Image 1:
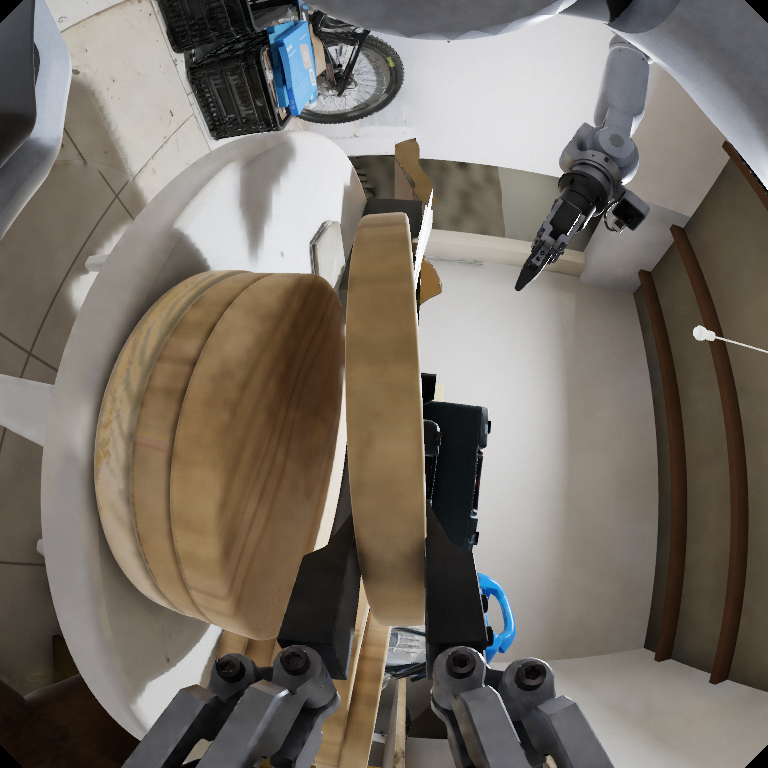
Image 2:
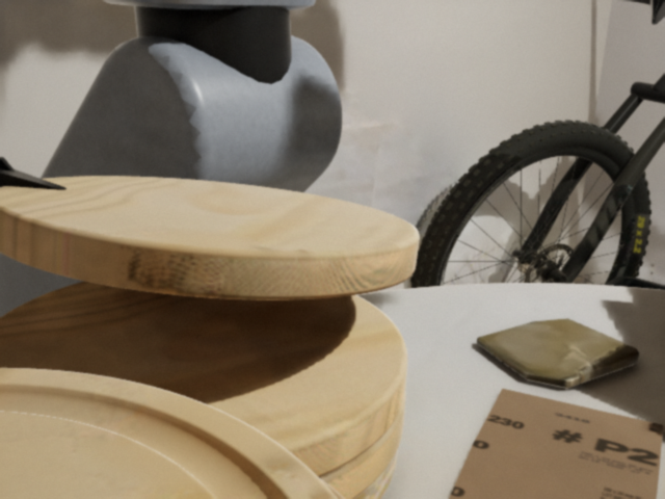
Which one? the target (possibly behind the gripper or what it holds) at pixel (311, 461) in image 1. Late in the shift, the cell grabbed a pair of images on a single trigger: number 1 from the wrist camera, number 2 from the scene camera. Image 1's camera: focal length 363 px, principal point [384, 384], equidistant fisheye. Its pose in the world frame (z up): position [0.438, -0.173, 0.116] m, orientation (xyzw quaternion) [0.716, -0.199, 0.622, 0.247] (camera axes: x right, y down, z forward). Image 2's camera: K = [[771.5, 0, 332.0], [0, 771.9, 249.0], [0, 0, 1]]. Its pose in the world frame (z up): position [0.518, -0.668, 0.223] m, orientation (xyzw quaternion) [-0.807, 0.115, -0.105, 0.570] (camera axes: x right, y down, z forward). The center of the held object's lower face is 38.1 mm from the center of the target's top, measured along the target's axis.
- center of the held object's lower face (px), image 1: [381, 420]
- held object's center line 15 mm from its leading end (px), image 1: [410, 418]
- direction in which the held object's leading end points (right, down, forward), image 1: [-1.00, 0.05, 0.08]
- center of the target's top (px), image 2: [194, 338]
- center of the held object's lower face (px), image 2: [210, 244]
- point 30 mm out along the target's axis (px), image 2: [193, 280]
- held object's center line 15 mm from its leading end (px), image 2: [213, 214]
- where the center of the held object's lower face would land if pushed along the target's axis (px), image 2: [211, 313]
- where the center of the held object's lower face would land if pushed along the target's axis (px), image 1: [312, 411]
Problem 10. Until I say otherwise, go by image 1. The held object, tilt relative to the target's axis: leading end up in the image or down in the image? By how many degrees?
down, 9 degrees
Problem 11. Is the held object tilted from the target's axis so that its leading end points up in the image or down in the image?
down
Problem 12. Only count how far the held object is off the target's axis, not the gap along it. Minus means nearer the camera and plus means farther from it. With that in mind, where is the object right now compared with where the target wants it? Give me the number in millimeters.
-11 mm
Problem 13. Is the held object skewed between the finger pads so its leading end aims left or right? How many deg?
left, 90 degrees
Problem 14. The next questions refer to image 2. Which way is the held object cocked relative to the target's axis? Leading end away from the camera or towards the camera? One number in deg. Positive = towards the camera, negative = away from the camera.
7
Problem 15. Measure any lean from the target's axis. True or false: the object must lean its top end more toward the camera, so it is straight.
True
